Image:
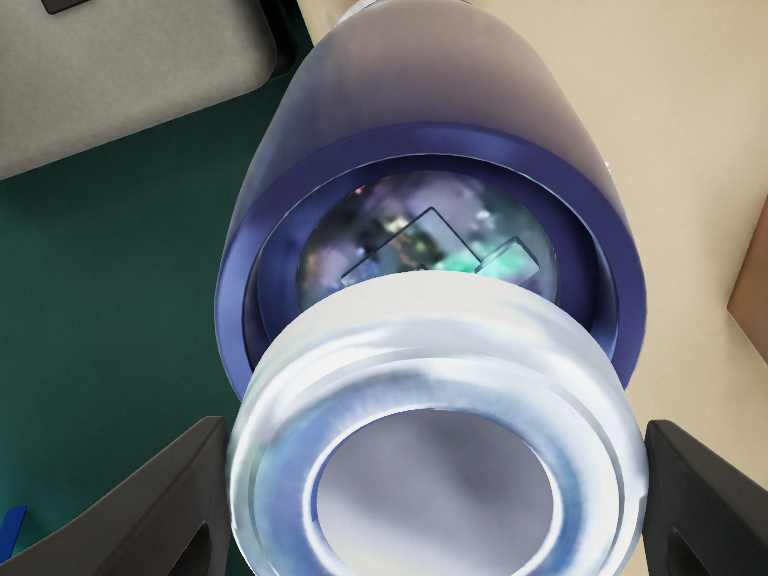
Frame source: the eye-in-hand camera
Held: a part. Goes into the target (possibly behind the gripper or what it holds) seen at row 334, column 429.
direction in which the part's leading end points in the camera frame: [0.04, -0.42, 0.90]
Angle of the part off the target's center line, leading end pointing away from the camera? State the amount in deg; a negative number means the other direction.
2
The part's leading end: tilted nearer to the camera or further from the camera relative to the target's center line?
further
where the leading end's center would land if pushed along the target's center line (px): (430, 388)
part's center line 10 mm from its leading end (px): (433, 488)
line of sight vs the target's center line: 30°
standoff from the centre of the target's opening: 16.1 mm
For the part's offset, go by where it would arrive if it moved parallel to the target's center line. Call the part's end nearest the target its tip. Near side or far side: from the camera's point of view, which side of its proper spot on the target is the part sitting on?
Far side
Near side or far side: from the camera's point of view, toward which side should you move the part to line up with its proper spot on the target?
Near side
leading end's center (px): (432, 447)
